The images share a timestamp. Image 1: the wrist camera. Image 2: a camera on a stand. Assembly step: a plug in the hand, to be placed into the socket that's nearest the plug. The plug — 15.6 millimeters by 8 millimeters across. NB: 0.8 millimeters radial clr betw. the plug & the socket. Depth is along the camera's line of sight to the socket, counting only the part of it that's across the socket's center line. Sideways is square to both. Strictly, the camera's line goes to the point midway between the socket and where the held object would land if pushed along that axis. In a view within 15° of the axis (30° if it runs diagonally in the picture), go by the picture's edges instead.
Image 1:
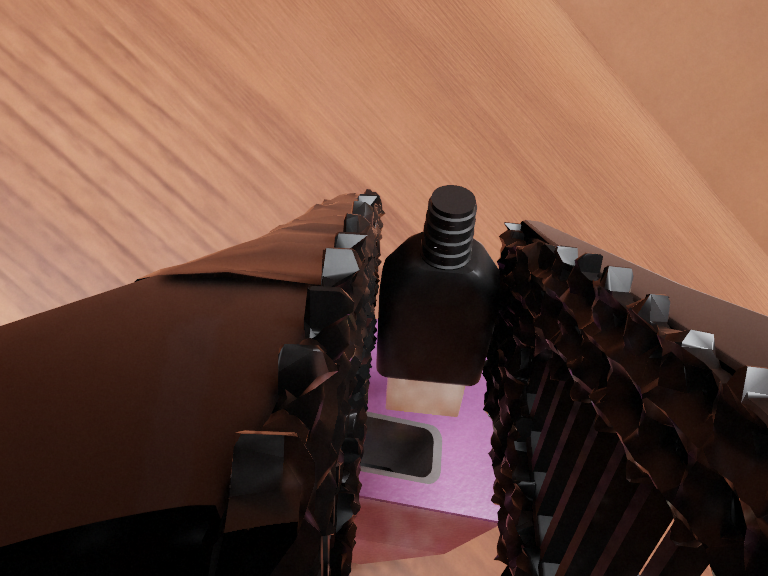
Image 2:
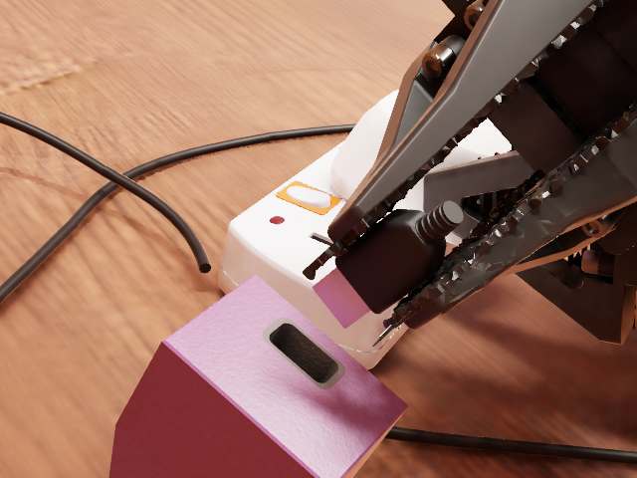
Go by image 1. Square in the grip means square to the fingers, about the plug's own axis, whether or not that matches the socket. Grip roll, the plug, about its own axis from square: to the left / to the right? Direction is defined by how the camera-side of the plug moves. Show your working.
Across its leading end, its midline runs from [386, 397] to [458, 405]
Square in the fingers, that would run from [386, 398] to [458, 404]
So it's rolled about 2° to the left
So: left
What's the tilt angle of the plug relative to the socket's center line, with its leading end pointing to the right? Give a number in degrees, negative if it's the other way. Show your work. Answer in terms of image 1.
Leading end at [422, 401]
30 mm back along its center line: [441, 278]
If it were straight, that would be at [498, 310]
The difference has a component of 51.4 px to the left
At about 7.4 px/mm, that's 51.4 / 7.4 = 6.9 mm
Its tail end leans asin(6.9 / 30) = 13° that way, so its leading end points to the right
So: 13
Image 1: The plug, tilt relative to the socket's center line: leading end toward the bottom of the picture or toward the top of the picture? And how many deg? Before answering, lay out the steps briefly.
Leading end at [422, 401]
30 mm back along its center line: [441, 278]
If it were straight, that would be at [498, 310]
The difference has a component of 28.4 px toward the top of the picture
At about 6.61 px/mm, that's 28.4 / 6.61 = 4.3 mm
Its tail end leans asin(4.3 / 30) = 8° that way, so its leading end points toward the bottom of the picture
So: down, 8 deg
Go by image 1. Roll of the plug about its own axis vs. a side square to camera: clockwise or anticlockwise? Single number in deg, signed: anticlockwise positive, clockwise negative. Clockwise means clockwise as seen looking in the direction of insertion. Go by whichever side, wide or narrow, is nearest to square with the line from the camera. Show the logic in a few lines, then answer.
Across its leading end, its midline runs from [386, 397] to [458, 405]
Square to the camera, that would run from [386, 395] to [458, 407]
So it's rolled about 4° anticlockwise
So: 4
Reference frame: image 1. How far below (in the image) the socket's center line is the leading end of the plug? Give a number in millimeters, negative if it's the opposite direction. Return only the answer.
-1.5
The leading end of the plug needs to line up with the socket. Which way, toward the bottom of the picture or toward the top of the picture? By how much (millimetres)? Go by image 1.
down, 1.5 mm
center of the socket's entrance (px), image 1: [389, 445]
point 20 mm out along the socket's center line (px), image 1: [423, 405]
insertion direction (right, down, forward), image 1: [-0.27, 0.53, 0.80]
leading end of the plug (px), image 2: [333, 303]
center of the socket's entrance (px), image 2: [304, 352]
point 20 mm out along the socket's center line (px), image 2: [341, 296]
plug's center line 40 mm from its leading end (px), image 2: [443, 219]
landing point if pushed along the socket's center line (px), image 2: [299, 354]
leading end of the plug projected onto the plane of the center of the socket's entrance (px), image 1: [391, 438]
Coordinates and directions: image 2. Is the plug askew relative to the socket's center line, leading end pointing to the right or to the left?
left
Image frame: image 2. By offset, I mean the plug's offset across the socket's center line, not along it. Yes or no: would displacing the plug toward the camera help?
No
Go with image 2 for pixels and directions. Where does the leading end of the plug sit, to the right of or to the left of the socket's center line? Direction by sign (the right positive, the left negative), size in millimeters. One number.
-0.6
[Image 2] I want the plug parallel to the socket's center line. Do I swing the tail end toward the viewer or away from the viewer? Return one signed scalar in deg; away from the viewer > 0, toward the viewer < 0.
9
